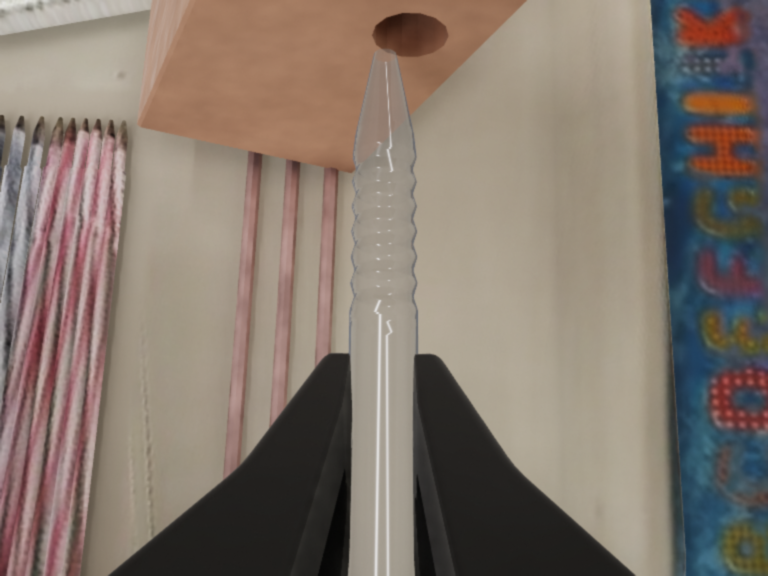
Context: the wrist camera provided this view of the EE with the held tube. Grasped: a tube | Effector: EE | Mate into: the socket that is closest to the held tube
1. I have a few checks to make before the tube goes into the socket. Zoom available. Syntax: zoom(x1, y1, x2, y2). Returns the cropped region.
zoom(210, 0, 500, 290)
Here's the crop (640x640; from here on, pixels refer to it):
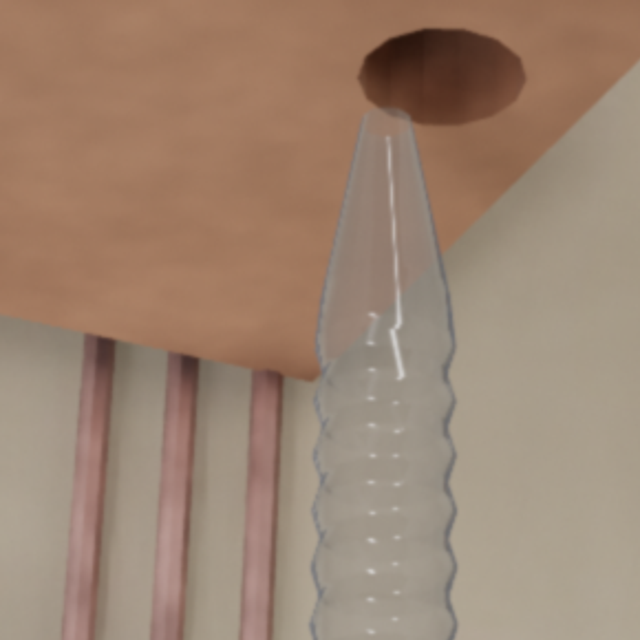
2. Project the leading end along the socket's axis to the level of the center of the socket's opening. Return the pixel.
(387, 91)
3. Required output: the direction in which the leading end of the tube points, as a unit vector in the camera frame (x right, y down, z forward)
[0.00, -0.94, 0.34]
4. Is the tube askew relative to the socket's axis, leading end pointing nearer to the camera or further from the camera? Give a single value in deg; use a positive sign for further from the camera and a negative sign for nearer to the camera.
1.9
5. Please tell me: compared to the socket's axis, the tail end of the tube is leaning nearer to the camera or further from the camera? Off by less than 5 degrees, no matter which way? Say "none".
none
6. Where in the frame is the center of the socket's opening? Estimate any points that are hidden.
(442, 78)
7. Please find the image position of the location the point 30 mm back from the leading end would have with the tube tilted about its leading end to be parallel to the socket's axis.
(376, 516)
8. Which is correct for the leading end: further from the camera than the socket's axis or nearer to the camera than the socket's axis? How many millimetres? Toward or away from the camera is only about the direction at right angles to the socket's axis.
further, 1.6 mm
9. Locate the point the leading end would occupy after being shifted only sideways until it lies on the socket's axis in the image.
(441, 109)
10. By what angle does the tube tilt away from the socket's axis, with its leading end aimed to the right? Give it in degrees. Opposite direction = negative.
-1.0
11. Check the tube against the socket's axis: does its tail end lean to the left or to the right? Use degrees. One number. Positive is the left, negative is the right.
-1.0
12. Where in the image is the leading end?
(386, 122)
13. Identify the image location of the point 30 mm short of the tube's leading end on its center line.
(384, 510)
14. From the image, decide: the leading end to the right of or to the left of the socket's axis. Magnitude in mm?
left, 3.9 mm
